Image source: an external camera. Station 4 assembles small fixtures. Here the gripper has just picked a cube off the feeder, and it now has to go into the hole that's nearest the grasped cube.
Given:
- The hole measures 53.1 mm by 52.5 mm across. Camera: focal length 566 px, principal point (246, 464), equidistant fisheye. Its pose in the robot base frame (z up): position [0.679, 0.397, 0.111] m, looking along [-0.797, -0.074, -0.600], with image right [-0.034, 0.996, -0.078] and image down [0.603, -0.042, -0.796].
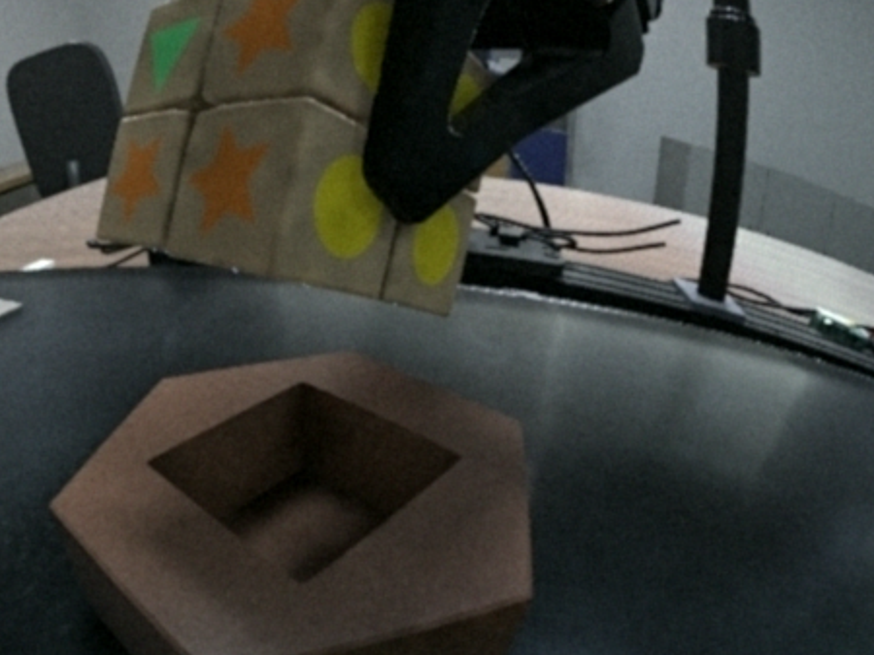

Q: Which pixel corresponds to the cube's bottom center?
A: (271, 277)
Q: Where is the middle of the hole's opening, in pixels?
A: (303, 459)
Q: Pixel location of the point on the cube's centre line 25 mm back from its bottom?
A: (301, 149)
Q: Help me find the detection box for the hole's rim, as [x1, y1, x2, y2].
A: [143, 379, 464, 586]
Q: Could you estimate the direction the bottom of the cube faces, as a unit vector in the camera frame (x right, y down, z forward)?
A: [-0.22, 0.92, 0.33]
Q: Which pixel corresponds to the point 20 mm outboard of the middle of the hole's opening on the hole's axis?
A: (301, 381)
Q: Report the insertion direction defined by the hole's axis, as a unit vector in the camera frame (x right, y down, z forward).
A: [0.08, 0.80, 0.60]
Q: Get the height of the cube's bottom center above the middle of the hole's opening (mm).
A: 43.4 mm
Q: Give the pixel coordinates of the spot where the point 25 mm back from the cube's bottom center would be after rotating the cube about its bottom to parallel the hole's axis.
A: (261, 143)
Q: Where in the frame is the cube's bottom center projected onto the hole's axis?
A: (297, 273)
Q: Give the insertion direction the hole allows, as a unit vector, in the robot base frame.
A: [0.00, 0.00, -1.00]
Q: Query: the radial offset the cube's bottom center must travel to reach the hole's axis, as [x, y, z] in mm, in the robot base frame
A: [-1.7, 5.0, 0.0]
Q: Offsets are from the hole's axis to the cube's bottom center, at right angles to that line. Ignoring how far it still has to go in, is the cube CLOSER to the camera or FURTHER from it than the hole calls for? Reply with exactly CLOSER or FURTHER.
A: CLOSER
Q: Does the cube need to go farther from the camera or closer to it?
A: Farther from the camera, by 1.8 mm.
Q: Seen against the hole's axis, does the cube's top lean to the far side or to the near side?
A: far side
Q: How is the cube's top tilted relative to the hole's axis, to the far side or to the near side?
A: far side
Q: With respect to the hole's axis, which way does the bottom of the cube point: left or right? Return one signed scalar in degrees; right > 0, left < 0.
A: -16
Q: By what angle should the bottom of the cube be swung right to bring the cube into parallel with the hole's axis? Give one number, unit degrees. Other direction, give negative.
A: +16
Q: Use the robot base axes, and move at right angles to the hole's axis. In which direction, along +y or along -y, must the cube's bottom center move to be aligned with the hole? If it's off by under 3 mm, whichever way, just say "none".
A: +y
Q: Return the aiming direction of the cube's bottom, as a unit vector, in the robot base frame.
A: [0.29, -0.28, -0.91]
